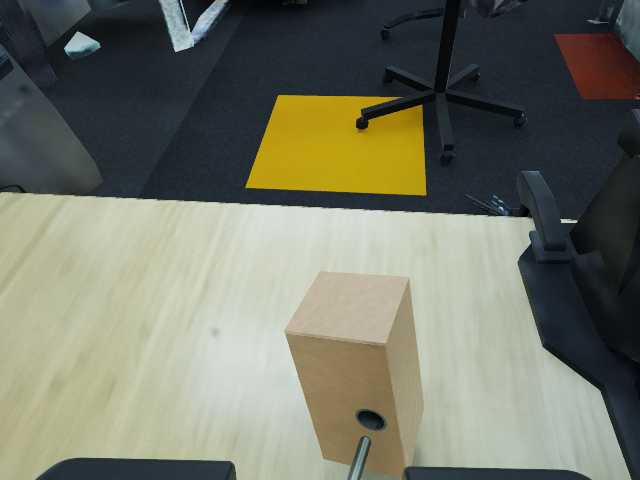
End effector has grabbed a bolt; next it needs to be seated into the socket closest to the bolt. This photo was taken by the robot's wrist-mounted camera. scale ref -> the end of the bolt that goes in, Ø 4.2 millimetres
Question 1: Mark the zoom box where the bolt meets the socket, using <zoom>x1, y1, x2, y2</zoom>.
<zoom>320, 380, 420, 480</zoom>
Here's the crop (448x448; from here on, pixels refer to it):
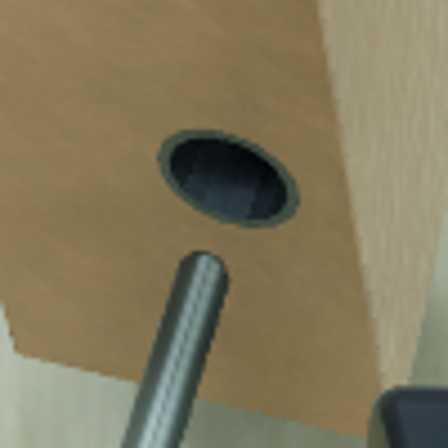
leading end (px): (207, 261)
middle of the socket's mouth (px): (227, 179)
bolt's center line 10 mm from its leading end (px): (170, 380)
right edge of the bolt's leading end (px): (233, 272)
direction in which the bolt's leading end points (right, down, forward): [0.35, -0.60, 0.72]
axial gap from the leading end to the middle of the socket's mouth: 8.1 mm
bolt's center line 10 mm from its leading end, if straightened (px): (170, 375)
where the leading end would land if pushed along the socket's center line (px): (234, 177)

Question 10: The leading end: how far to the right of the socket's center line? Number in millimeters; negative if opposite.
0.5

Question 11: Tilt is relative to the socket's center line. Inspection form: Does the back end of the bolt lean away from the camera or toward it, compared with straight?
The back end leans 4° away from the camera.

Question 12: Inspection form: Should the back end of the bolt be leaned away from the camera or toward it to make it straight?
The back end should be leaned 4° toward the camera.

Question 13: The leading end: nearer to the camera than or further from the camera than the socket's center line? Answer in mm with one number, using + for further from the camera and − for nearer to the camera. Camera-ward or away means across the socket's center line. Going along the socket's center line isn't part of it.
-0.6
